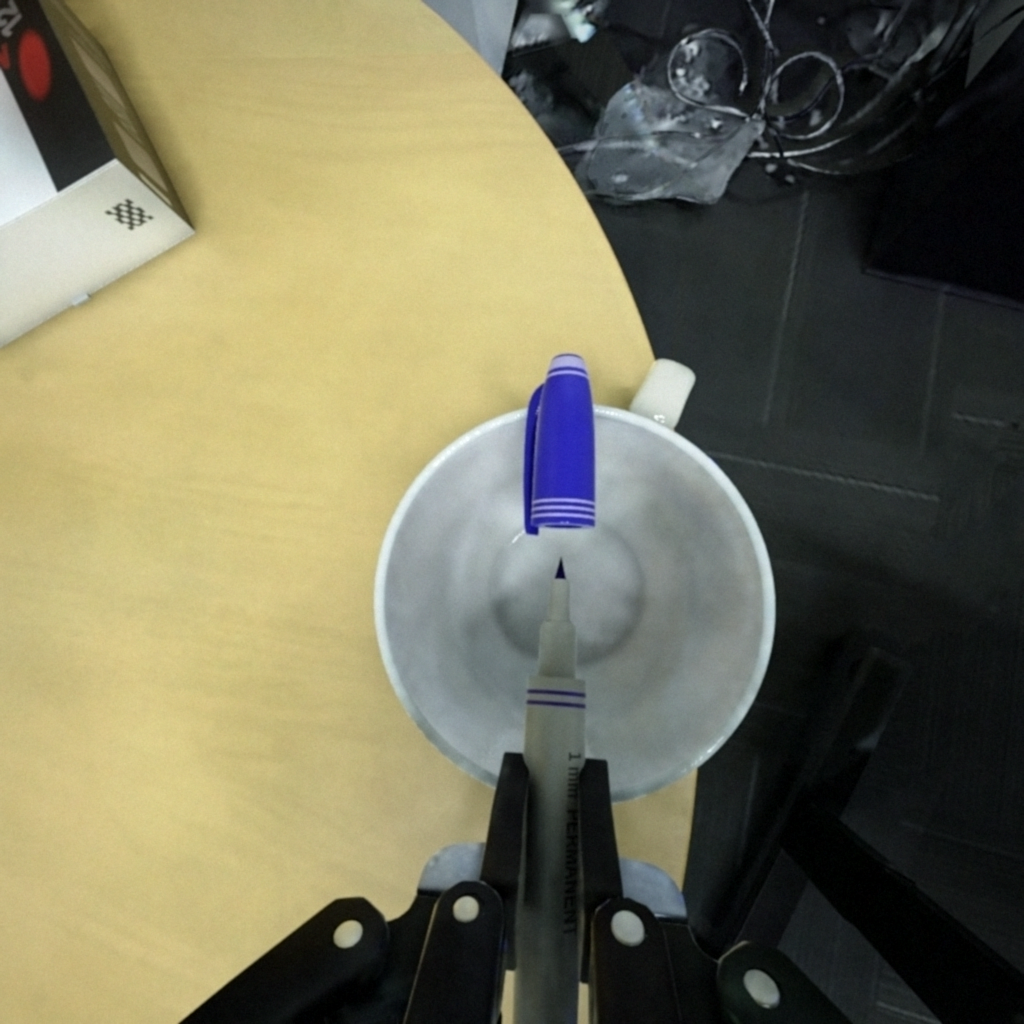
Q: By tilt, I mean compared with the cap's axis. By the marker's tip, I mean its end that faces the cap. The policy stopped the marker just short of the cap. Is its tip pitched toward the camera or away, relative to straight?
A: Its tip is pitched away from the camera.
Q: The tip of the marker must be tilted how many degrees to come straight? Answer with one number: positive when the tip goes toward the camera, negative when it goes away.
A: +16°
